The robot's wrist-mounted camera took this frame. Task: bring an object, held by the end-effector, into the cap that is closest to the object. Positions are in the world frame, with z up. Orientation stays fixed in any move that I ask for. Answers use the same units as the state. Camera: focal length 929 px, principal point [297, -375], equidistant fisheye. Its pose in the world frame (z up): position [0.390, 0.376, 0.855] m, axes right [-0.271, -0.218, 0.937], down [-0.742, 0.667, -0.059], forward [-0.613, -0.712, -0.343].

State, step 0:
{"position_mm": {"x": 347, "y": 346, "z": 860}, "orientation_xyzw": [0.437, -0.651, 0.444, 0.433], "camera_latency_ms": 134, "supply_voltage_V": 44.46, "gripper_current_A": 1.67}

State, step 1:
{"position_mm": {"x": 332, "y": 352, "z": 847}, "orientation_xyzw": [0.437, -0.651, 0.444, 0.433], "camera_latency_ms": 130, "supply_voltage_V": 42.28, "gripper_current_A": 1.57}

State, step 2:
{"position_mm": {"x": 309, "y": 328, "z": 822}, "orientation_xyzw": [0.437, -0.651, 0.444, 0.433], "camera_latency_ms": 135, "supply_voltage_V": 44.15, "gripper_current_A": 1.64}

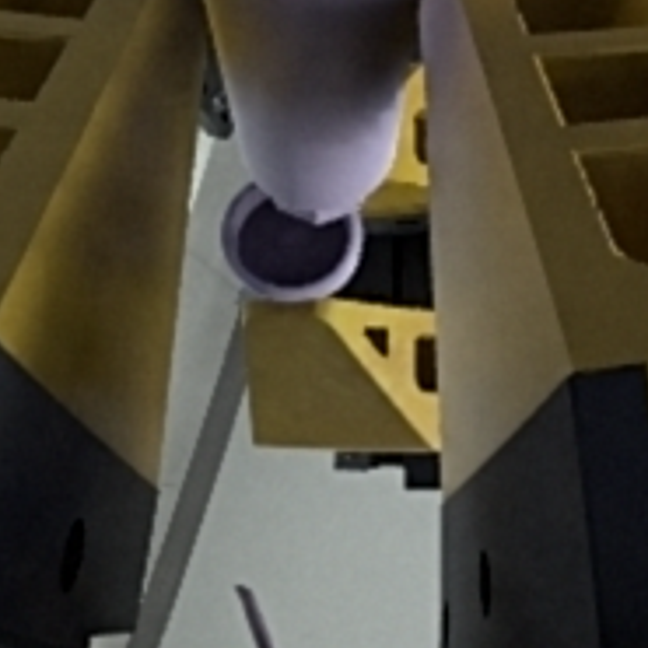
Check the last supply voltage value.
44.15 V
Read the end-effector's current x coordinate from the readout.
309
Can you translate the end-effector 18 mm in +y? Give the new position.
{"x": 309, "y": 346, "z": 822}
